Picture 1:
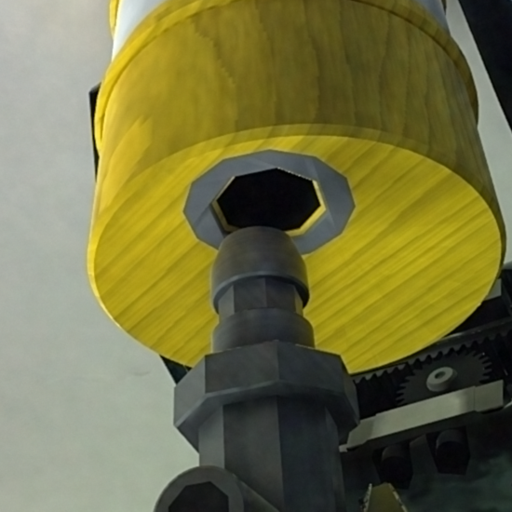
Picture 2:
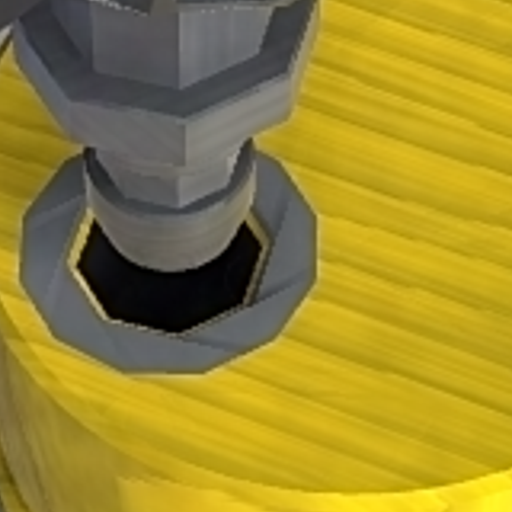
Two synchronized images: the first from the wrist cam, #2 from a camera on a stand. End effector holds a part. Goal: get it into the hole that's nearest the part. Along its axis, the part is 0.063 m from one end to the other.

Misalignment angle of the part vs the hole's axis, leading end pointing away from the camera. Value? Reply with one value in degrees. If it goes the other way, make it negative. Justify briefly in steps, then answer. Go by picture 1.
If it were straight, the part would be seen about 52° from end-on
It's seen about 54° from end-on
Its tail end leans 54 - 52 = 2° further from the camera, so its leading end points nearer to the camera
Answer: -2
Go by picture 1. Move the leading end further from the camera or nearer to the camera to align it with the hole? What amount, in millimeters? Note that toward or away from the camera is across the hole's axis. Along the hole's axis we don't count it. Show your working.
Picture 1: leading end at (257, 247), hole at (269, 208)
Picture 2: leading end at (170, 219), hole at (168, 249)
Let g be the gap along the axis, d the offset away from picture 1's camera, and s the offset to the right in picture 1
s ≈ -1.8 mm
In picture 1 it looks 4.8 mm out along the axis: 0.76 g + 0.65 d + 0.01 s = 4.8
In picture 2 it looks 0.4 mm across the axis (right is positive): 0.98 d - 0.19 s = 0.4
Solving: g = 6.3 mm, d = 0.1 mm
Answer: 0.1 mm nearer
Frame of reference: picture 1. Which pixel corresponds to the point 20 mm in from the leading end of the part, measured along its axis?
(266, 393)
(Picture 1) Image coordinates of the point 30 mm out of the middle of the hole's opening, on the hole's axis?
(282, 420)
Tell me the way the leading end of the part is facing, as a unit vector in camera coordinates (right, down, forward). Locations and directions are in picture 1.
[-0.06, -0.75, 0.66]
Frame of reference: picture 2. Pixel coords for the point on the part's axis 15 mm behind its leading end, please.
(168, 86)
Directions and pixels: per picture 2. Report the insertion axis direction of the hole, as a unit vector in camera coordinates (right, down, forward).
[0.05, 0.49, 0.87]
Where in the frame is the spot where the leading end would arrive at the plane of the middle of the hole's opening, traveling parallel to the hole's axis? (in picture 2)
(174, 268)
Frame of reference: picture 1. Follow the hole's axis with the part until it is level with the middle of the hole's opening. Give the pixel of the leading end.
(255, 209)
